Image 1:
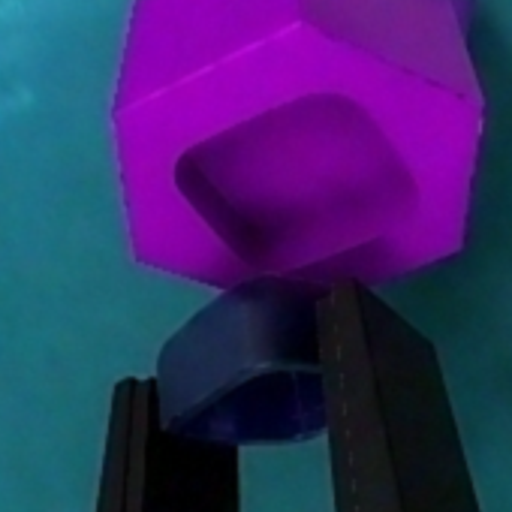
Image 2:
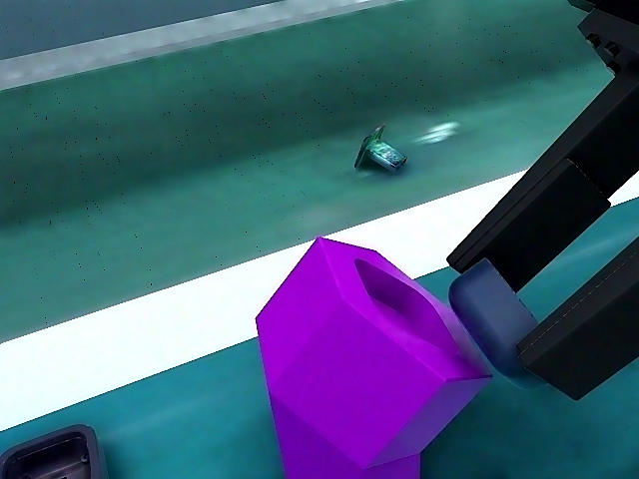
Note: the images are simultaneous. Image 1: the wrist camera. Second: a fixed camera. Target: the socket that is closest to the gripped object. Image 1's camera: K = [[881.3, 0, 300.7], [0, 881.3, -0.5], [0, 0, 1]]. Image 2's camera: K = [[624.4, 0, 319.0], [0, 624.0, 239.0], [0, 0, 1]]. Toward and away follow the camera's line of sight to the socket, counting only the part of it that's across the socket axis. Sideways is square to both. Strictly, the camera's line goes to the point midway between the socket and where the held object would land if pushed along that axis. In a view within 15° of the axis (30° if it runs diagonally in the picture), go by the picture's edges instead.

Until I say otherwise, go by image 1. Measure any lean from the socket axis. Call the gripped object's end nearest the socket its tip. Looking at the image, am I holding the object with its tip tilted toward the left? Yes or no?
Yes
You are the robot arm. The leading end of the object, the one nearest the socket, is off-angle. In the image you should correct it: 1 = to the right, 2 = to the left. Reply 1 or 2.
1
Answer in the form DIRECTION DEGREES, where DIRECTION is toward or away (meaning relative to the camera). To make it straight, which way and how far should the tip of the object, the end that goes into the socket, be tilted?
away 14
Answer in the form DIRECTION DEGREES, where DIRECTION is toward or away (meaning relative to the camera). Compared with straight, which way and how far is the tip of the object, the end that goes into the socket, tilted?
toward 14
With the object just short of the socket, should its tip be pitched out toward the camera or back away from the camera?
Back away from the camera
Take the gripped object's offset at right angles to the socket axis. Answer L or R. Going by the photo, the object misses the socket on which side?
L
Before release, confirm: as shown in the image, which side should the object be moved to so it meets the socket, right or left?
Right
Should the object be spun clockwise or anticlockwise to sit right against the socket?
clockwise
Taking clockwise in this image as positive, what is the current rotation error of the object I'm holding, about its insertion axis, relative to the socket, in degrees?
-26°
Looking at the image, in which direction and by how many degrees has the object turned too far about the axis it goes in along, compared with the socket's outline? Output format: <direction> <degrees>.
counterclockwise 26
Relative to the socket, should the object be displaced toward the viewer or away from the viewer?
Toward the viewer
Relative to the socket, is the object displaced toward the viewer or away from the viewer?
Away from the viewer
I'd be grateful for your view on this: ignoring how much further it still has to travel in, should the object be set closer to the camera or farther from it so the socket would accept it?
closer
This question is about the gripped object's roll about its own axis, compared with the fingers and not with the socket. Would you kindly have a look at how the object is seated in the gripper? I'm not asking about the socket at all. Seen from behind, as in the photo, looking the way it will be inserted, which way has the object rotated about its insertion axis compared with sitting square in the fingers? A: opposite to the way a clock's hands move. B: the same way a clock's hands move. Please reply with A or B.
A
